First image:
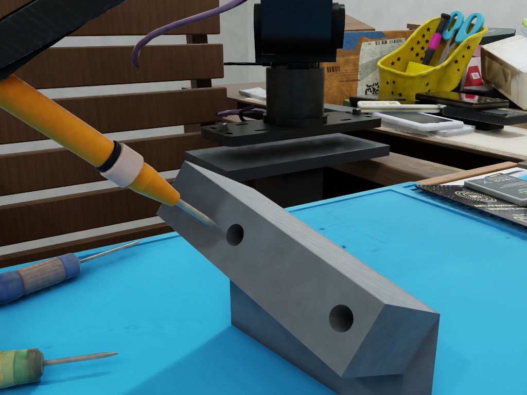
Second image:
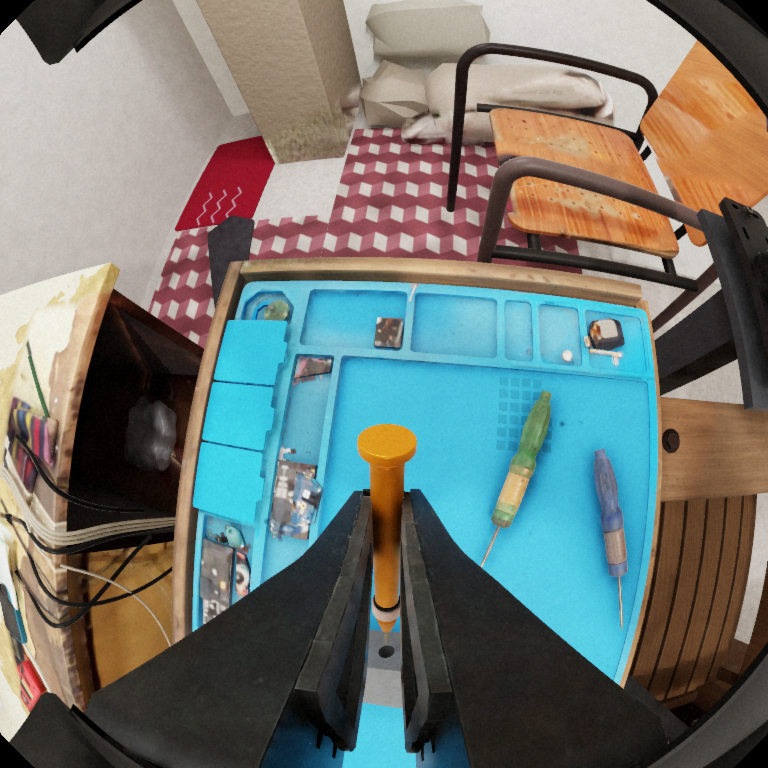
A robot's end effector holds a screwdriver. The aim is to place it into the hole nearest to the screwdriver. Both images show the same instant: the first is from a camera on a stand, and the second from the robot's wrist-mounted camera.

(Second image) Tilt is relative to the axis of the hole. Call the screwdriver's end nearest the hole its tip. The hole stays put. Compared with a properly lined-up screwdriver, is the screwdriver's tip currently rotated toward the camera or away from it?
The tip is rotated 17.0° away from the camera.
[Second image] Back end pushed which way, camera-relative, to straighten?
Away from the camera.
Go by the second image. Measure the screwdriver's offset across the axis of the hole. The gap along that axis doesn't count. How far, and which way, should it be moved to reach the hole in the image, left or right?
1 mm left
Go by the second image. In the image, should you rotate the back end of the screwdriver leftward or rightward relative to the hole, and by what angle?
Leftward, 7.6°
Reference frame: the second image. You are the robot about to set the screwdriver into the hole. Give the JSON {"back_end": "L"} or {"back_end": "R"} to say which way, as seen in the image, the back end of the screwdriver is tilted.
{"back_end": "R"}
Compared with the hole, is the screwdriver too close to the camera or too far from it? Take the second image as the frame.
Too close
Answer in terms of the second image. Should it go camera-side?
No.
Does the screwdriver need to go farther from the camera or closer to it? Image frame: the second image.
Farther from the camera, by 1 mm.
